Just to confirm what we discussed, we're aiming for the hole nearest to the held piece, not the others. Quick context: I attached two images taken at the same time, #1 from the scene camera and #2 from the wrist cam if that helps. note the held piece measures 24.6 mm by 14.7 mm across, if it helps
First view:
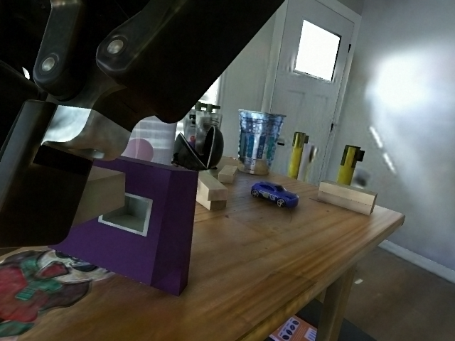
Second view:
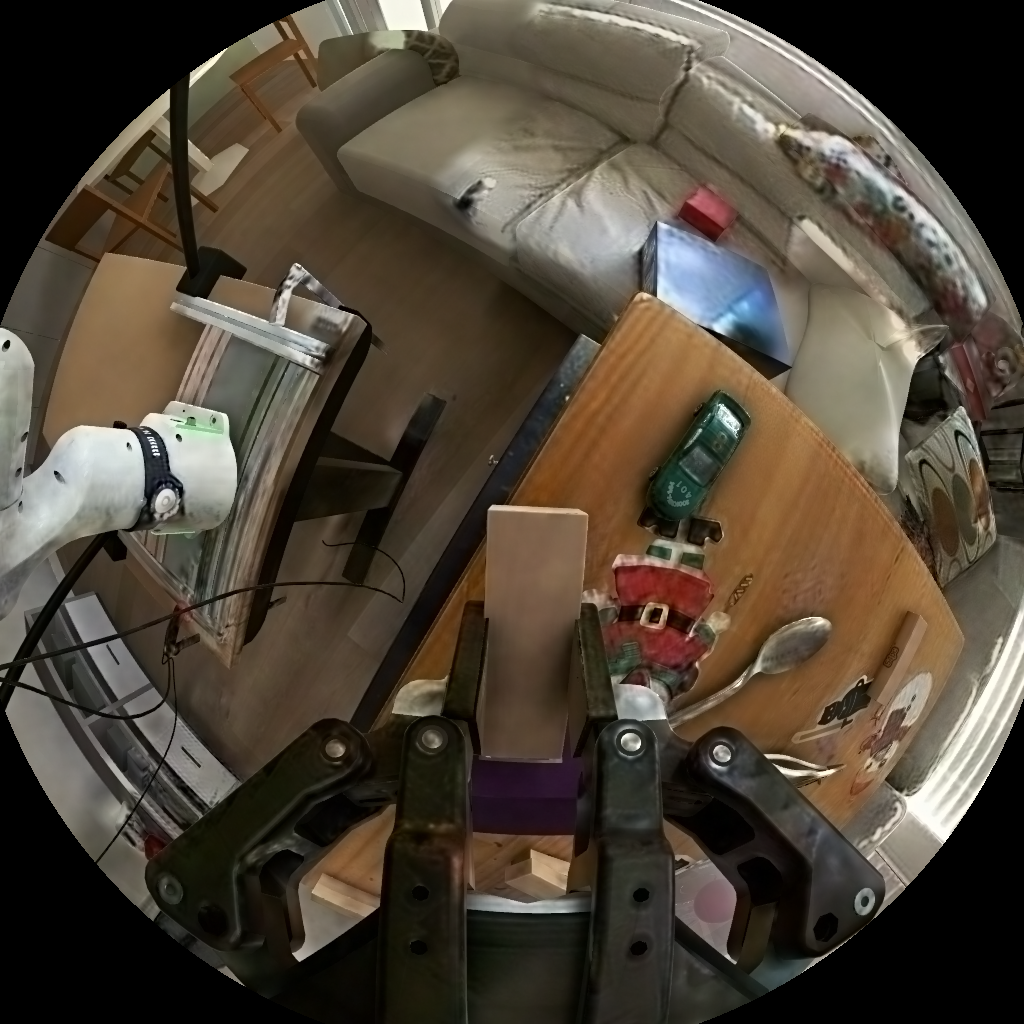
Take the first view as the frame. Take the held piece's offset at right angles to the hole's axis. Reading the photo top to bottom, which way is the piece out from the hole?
Toward the top

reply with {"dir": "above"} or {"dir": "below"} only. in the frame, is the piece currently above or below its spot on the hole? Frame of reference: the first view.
{"dir": "above"}

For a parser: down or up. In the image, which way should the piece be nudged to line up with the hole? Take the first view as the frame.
down

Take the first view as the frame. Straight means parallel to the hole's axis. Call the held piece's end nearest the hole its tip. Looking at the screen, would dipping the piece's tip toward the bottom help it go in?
Yes

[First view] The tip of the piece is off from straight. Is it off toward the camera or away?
toward

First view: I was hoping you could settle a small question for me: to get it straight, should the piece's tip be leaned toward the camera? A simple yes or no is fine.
No

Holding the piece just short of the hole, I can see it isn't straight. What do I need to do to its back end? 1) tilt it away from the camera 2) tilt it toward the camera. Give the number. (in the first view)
2

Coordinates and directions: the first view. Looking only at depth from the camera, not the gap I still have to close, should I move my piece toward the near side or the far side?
Toward the far side.

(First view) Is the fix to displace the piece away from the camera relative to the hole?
Yes

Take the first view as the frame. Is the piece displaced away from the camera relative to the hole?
No
